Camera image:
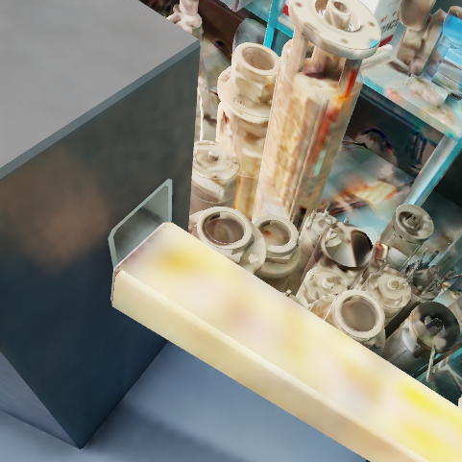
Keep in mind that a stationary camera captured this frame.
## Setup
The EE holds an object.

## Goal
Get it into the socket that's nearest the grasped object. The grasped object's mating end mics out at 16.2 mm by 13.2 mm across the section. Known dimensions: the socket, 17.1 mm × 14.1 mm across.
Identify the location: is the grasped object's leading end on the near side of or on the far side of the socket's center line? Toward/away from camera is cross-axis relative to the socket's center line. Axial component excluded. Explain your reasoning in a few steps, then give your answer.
Leading end at (136, 260), socket at (143, 228)
Gap along the axis ≈ 7.0 mm
Pushed straight in, it lands at (101, 240)
Its miss has a component of 28.6 px to the near side
Scale that way ≈ 2.31 px/mm
Offset = 28.6 / 2.31 = 12.4 mm
=> near side
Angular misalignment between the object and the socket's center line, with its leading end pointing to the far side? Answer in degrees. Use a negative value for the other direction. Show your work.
If it were straight, the object would be seen about 69° from end-on
It's seen about 75° from end-on
Its rear end leans 75 - 69 = 6° to the far side, so its leading end points to the near side
=> -6
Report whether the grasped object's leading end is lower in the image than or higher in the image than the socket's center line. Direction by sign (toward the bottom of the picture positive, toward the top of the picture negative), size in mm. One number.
6.2
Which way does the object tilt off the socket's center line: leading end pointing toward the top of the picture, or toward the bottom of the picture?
up
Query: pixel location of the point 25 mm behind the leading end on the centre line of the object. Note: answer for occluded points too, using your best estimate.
(253, 334)
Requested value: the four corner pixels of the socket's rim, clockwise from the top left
(112, 233), (168, 182), (168, 224), (119, 273)
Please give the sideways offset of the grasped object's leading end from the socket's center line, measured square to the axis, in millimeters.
13.8
